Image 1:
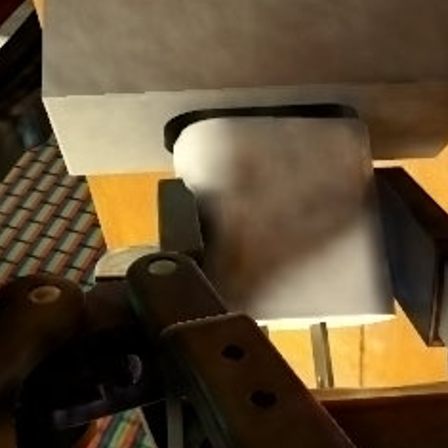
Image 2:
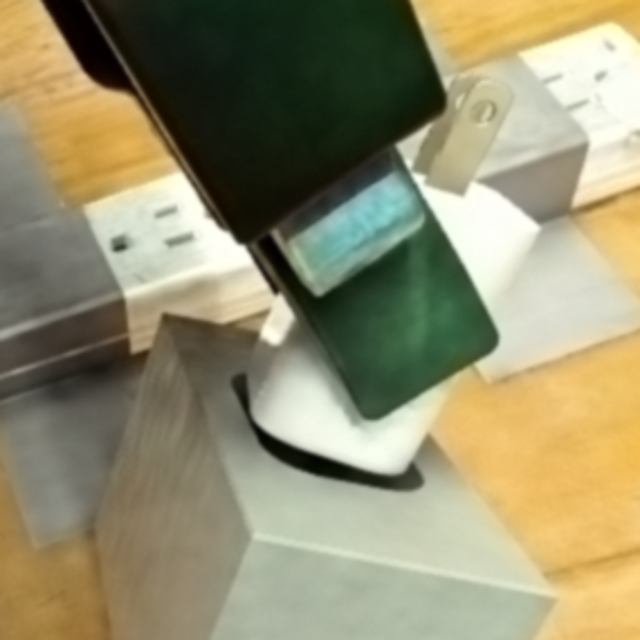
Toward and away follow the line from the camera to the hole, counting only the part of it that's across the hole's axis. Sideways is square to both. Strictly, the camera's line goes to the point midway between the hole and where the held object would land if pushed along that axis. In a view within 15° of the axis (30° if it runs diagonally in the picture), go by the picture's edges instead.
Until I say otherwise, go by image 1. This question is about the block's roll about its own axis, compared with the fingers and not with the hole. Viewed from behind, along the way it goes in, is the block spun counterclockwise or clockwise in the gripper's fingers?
clockwise
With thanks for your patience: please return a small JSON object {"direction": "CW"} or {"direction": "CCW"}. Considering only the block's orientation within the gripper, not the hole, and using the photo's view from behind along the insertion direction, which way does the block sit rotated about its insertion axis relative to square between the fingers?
{"direction": "CW"}
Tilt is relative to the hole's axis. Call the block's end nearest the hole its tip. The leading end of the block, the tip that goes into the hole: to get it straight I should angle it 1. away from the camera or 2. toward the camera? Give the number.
1
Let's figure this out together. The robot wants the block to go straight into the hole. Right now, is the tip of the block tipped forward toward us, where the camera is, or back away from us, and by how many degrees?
Forward toward us, 4 degrees.
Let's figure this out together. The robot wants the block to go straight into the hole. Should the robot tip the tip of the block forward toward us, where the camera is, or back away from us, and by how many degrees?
Back away from us, 4 degrees.
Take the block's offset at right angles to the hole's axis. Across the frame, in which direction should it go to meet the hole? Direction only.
left
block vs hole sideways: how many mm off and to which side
2.1 mm, right
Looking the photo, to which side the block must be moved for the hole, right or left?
Left
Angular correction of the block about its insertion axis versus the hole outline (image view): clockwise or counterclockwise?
counterclockwise
